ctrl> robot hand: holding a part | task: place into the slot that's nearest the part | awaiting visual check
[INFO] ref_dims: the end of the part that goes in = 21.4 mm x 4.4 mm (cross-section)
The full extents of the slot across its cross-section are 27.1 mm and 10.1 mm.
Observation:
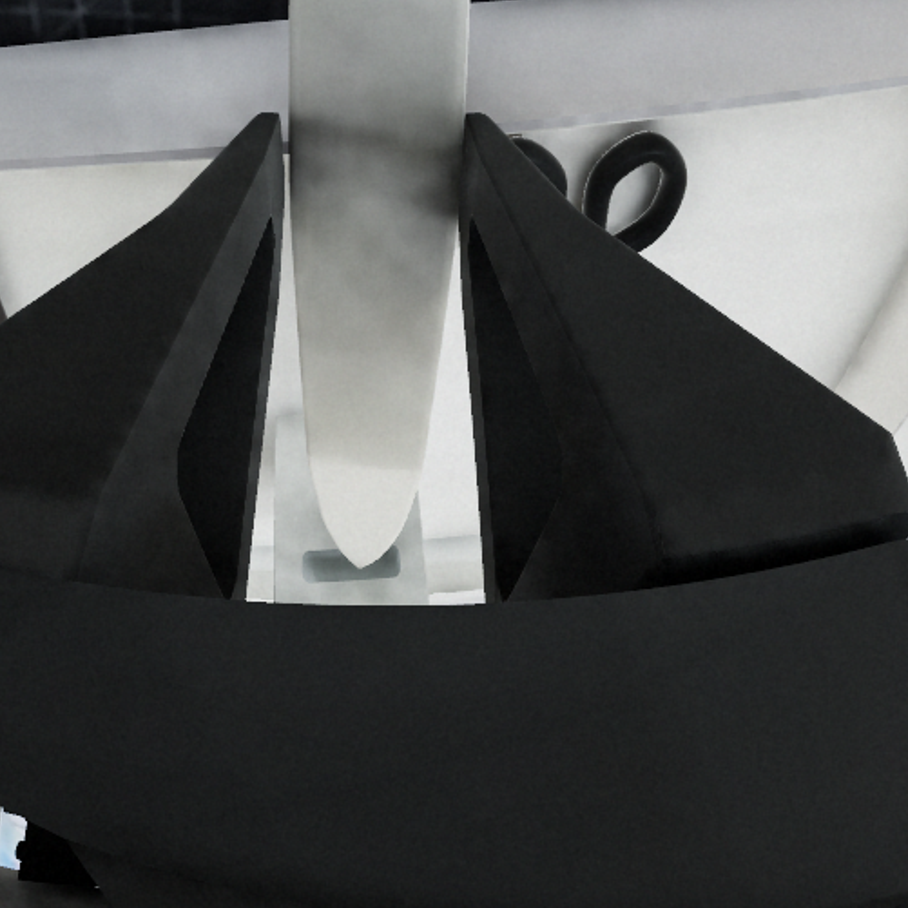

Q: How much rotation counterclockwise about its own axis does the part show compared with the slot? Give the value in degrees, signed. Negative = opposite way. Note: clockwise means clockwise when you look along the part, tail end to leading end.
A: -14
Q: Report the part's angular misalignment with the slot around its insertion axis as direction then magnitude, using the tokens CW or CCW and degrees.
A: CW 14
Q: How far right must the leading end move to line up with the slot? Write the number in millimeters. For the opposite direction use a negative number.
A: -3
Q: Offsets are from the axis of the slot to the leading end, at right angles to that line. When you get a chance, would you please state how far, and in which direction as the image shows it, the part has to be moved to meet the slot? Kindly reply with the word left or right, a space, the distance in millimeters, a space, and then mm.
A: left 3 mm
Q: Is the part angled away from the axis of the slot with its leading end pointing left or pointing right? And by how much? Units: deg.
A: Left, 6°
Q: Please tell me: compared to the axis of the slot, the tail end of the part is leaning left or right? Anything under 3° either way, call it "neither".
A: Right
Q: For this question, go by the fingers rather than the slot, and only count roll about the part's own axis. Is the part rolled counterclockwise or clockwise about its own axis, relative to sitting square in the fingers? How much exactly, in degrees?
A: Clockwise, 10°
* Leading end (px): [360, 562]
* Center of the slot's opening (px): [350, 564]
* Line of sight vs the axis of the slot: 21°
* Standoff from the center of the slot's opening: 0 mm
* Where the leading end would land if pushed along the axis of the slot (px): [360, 563]
